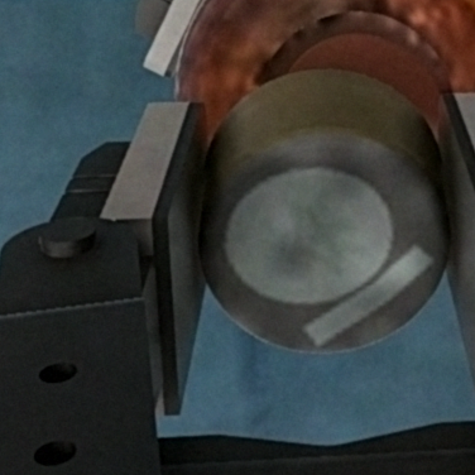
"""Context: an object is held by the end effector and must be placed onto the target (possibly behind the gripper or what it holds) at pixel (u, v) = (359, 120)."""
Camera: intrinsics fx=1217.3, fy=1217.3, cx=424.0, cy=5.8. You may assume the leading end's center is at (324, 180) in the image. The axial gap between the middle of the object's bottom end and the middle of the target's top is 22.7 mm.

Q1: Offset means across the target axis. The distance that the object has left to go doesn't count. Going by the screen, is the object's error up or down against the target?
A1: The error is down on the screen.

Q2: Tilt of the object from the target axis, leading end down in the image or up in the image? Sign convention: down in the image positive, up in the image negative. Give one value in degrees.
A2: -18.0

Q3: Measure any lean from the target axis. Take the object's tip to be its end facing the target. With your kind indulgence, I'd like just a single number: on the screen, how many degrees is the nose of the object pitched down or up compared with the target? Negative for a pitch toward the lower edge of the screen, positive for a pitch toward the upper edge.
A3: +18.0°

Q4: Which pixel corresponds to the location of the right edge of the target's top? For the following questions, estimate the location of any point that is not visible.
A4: (444, 119)

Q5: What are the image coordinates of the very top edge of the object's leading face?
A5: (324, 68)

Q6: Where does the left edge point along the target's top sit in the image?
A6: (273, 120)

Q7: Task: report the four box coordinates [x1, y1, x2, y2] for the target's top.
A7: [273, 35, 443, 204]

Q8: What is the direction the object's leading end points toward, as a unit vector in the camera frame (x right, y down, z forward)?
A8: [-0.09, -0.31, 0.95]

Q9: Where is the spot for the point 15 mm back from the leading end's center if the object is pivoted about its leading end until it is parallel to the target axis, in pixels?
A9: (325, 197)

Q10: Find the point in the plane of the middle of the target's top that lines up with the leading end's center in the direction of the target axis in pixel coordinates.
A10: (322, 158)
